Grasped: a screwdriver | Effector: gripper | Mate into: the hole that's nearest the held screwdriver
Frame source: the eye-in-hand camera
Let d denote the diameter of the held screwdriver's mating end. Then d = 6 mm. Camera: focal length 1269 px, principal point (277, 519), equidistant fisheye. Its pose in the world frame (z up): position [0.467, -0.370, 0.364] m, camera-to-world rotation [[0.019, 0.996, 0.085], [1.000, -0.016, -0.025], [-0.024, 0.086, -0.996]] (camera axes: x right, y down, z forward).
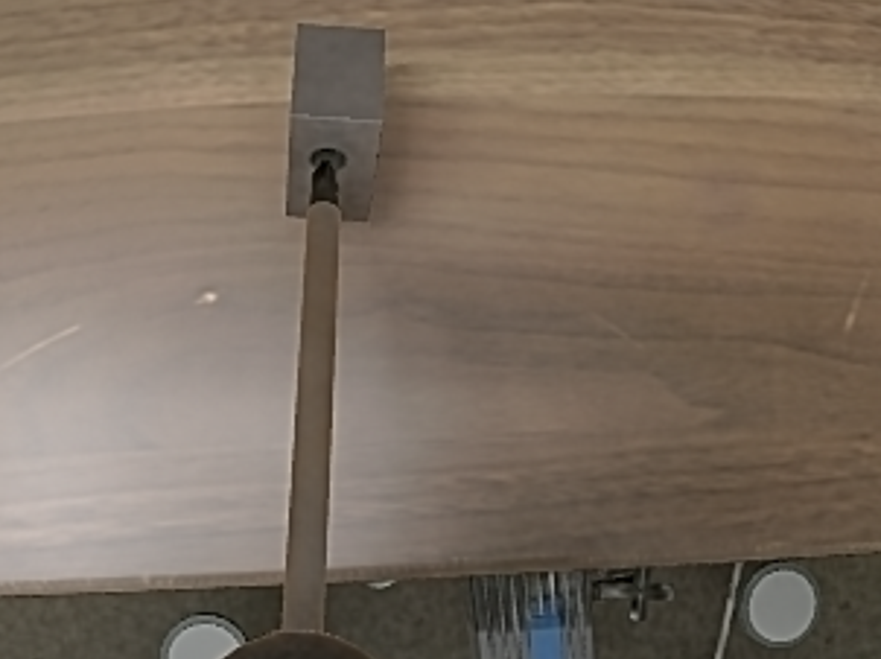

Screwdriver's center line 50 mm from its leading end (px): (315, 367)
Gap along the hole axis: 0.2 mm
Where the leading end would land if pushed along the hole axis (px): (326, 161)
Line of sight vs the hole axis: 52°

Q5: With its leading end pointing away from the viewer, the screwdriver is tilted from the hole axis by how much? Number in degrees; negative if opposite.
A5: 10

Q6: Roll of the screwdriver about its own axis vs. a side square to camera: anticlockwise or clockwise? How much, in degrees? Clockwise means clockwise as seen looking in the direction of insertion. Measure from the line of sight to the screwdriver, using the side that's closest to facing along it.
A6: Hard to tell from this view: somewhere between 5° clockwise and 30° anticlockwise. I'd look again from closer, or from another side.

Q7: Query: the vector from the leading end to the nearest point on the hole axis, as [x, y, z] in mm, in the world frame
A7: [-0.2, 0.2, 0.5]
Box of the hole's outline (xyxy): [310, 148, 345, 170]
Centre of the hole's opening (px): (327, 159)

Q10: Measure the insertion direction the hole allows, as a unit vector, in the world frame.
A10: [-0.89, 0.07, -0.45]
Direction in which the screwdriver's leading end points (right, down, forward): [0.06, -0.85, 0.53]
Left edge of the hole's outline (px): (309, 158)
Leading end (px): (326, 162)
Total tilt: 10°
